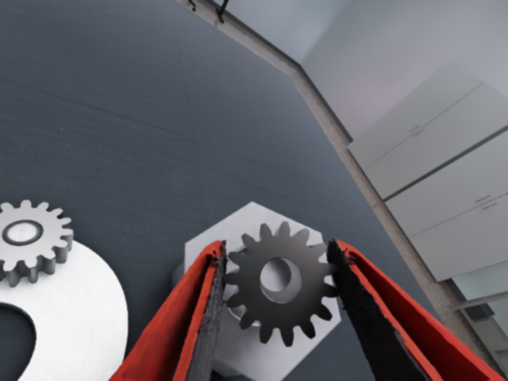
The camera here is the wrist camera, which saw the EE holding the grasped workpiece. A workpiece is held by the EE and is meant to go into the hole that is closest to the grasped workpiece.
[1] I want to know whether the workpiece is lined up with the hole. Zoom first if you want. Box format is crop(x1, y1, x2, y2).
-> crop(170, 190, 350, 370)
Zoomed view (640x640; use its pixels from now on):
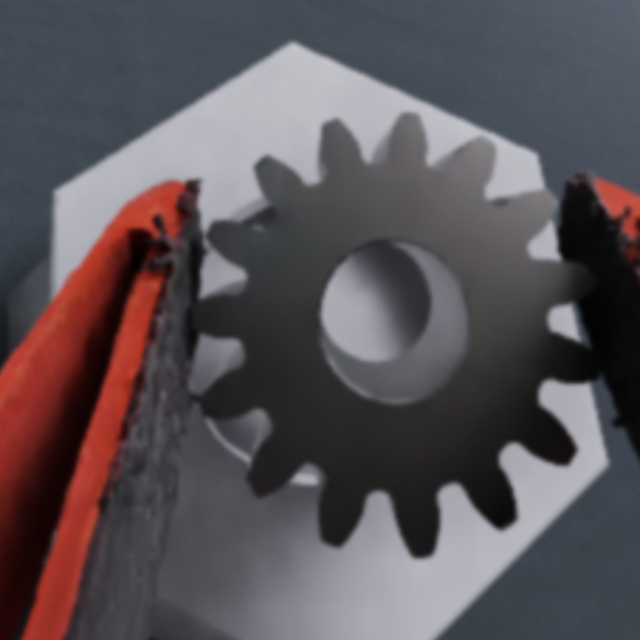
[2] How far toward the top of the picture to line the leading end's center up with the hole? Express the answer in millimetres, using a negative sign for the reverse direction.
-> -2
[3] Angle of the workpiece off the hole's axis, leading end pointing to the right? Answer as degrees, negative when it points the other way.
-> 6
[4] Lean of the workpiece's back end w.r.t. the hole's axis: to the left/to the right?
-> left
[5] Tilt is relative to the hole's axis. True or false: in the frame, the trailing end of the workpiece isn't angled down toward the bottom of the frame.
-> False
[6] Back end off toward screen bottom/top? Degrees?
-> Toward screen bottom, 9°
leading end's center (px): [374, 299]
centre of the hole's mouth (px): [321, 323]
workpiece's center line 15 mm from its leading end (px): [384, 309]
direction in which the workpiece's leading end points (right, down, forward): [0.01, 0.28, 0.96]
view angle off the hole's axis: 8°
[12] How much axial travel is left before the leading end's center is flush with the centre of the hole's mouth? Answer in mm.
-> Unclear when looking along the axis: probably 13 to 27 mm. A side view would help.
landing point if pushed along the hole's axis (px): [345, 312]
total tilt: 11°
